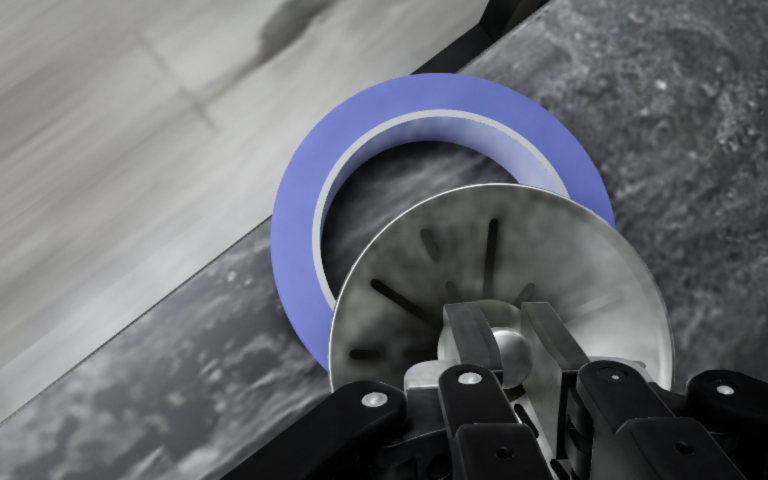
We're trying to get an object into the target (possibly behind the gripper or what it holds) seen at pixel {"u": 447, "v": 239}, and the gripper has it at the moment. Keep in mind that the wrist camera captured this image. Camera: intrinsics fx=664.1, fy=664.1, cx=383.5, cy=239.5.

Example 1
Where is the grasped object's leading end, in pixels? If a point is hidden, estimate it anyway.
(489, 351)
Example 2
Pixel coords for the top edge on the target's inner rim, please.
(446, 115)
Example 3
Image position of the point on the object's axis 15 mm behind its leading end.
(501, 353)
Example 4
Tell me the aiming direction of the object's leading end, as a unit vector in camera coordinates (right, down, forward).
[-0.05, 0.13, 0.99]
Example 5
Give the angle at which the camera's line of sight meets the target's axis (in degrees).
14
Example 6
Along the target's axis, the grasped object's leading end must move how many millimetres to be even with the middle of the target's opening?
Can't tell exactly when looking along the axis: probably 10 to 31 mm. A side view would help.
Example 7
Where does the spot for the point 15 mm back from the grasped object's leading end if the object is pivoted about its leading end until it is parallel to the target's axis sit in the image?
(504, 352)
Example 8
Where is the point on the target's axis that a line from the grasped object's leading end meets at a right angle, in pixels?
(459, 229)
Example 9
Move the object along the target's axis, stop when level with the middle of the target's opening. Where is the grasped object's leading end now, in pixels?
(474, 351)
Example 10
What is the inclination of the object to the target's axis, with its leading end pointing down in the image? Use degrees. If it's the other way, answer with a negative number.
-1
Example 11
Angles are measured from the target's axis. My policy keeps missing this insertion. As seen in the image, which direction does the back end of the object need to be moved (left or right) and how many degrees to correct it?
Right, 2 degrees
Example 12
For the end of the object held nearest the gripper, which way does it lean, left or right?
left
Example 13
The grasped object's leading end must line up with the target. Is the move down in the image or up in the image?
Up
